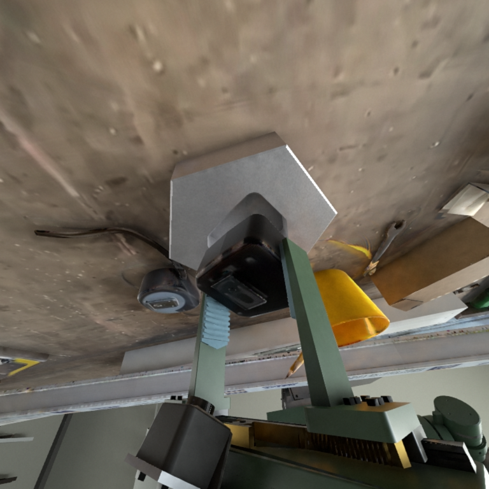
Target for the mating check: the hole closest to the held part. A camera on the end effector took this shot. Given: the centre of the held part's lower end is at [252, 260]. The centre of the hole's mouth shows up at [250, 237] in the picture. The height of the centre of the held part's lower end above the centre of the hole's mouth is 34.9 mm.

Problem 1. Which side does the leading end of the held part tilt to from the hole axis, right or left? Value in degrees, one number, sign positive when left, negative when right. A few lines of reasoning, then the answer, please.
Leading end at [252, 260]
30 mm back along its center line: [247, 291]
If it were straight, that would be at [259, 292]
The difference has a component of 11.4 px left
At about 1.4 px/mm, that's 11.4 / 1.4 = 8.1 mm
Its back end leans asin(8.1 / 30) = 16° that way, so its leading end points right
=> -16

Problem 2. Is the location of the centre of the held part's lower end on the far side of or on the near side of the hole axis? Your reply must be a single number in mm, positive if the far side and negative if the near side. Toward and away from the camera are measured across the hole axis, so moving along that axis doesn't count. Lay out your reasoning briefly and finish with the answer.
Leading end at [252, 260], hole at [250, 237]
Gap along the axis ≈ 34.9 mm
Pushed straight in, it lands at [247, 233]
Its miss has a component of 4.3 px to the near side
Scale that way ≈ 0.76 px/mm
Offset = 4.3 / 0.76 = 5.7 mm
=> -5.7

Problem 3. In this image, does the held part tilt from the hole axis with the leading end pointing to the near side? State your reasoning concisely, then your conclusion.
Leading end at [252, 260]
30 mm back along its center line: [247, 291]
If it were straight, that would be at [259, 292]
The difference has a component of 1.8 px to the near side
At about 0.74 px/mm, that's 1.8 / 0.74 = 2.4 mm
Its back end leans asin(2.4 / 30) = 5° that way, so its leading end points to the far side
=> No
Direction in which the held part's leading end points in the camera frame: [0.16, -0.67, 0.73]
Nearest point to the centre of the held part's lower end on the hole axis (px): [256, 264]
